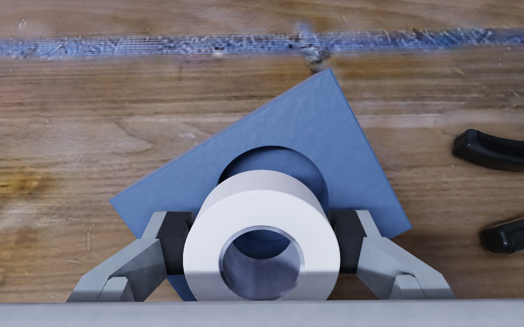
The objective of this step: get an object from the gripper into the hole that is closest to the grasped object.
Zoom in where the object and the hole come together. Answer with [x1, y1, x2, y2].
[130, 57, 400, 327]
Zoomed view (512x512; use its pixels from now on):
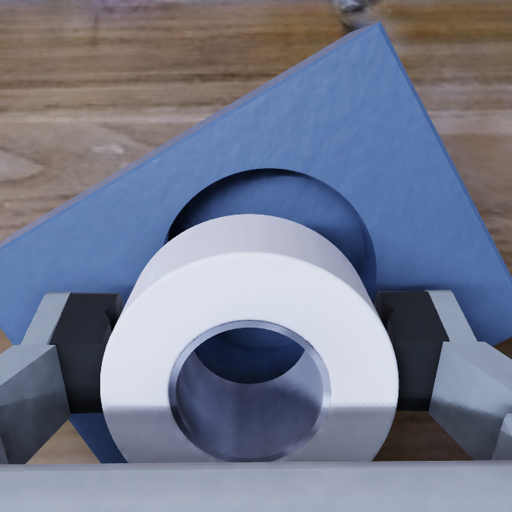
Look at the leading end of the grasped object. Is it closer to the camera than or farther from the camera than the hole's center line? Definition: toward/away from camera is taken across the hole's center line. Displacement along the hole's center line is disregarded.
Farther
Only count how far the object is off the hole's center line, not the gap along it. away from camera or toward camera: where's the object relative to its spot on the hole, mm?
away from camera, 5.2 mm
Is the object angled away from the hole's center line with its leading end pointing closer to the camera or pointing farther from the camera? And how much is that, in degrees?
Closer, 2°
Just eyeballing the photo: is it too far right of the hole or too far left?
It's too far left.
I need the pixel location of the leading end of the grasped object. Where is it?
(249,330)
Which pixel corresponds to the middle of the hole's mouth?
(268,275)
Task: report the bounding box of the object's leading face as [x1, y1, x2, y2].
[127, 213, 370, 435]
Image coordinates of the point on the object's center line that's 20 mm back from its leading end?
(249,379)
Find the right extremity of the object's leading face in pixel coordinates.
(371,321)
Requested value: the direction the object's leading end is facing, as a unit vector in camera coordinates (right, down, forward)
[0.00, -0.25, 0.97]
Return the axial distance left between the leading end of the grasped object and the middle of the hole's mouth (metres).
0.0195 m
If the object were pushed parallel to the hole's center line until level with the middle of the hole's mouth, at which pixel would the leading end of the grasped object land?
(248,296)
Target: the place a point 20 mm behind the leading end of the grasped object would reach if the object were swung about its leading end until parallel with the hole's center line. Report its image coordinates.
(250,377)
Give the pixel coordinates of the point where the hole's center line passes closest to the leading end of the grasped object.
(272,306)
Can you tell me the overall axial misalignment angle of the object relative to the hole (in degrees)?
2°
